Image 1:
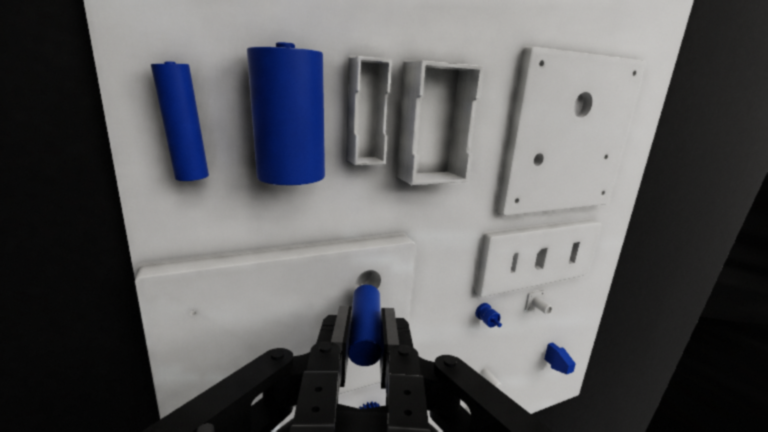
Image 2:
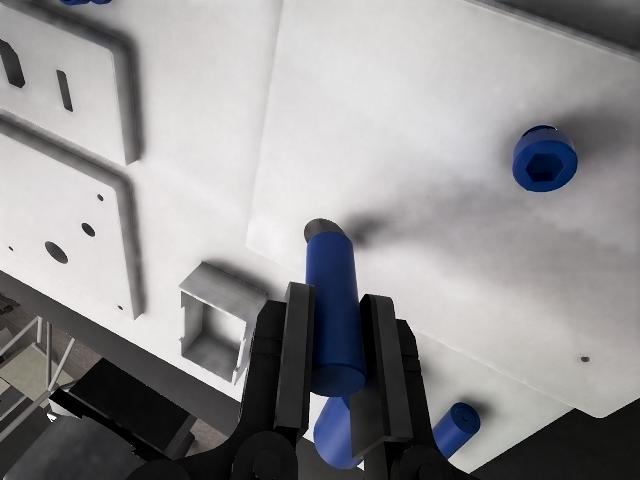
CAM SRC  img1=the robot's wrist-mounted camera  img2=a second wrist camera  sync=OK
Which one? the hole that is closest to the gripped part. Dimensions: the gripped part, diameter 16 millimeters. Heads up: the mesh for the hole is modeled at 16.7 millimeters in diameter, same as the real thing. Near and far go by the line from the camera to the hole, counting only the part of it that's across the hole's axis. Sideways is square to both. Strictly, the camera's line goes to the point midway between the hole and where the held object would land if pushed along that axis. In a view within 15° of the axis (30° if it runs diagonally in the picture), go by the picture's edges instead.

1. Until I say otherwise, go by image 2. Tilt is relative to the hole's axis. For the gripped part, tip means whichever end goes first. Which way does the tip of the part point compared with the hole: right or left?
Left
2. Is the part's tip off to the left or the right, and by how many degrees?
The left, 22°
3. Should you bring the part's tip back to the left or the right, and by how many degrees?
The right, 22°
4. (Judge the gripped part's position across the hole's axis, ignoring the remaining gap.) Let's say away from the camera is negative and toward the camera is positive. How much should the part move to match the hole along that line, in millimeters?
-4.3 mm
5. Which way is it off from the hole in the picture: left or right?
Right
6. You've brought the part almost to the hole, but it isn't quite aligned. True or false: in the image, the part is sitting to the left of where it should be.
False
